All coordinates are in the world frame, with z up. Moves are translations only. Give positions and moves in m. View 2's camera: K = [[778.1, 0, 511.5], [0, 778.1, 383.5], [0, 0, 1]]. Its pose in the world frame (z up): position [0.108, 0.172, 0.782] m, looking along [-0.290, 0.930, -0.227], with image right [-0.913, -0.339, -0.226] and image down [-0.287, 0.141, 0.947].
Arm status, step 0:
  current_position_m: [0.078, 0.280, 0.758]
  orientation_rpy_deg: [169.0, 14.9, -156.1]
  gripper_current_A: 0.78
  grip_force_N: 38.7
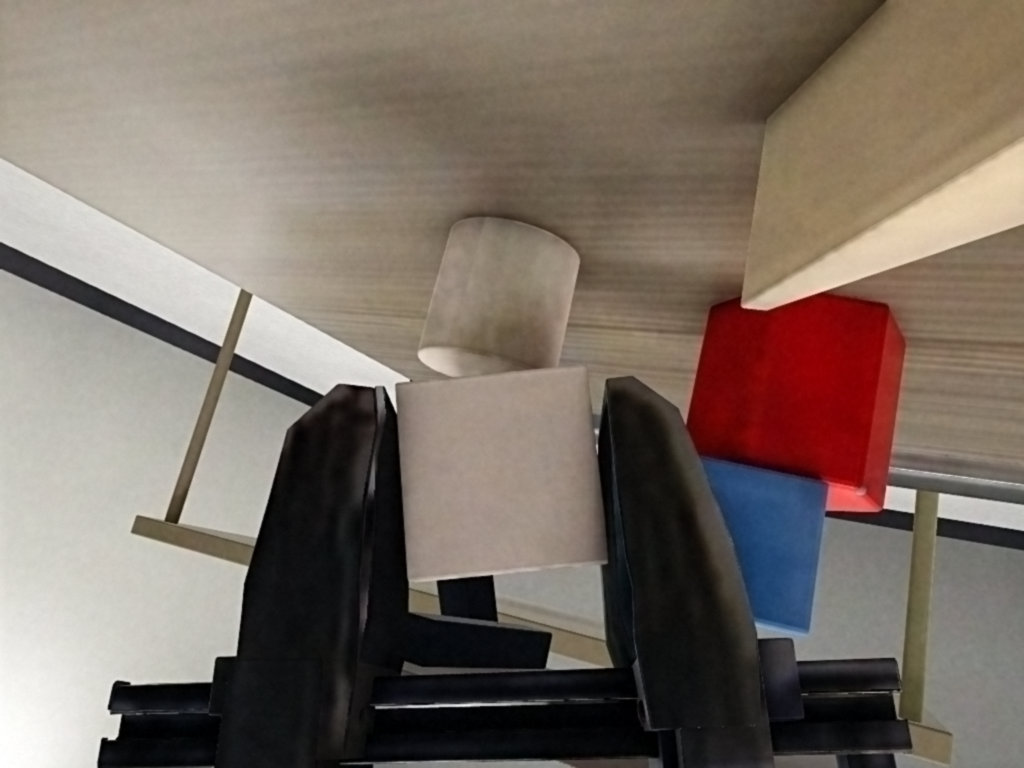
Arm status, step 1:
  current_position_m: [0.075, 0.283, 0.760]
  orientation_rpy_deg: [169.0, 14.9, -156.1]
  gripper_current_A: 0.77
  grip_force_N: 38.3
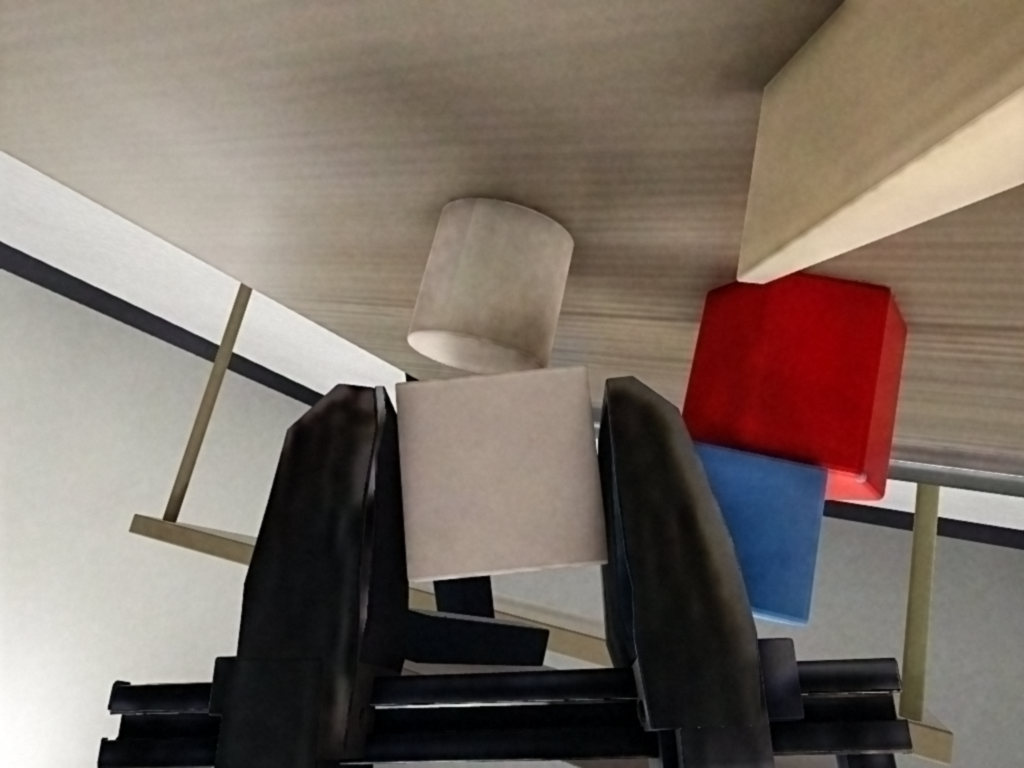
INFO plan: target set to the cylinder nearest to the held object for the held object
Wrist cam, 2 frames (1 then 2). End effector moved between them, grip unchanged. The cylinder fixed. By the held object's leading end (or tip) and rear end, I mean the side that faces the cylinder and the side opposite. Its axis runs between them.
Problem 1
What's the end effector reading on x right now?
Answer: 0.075 m
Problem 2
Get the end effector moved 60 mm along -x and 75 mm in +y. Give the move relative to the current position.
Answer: [-0.060, 0.075, 0.000]
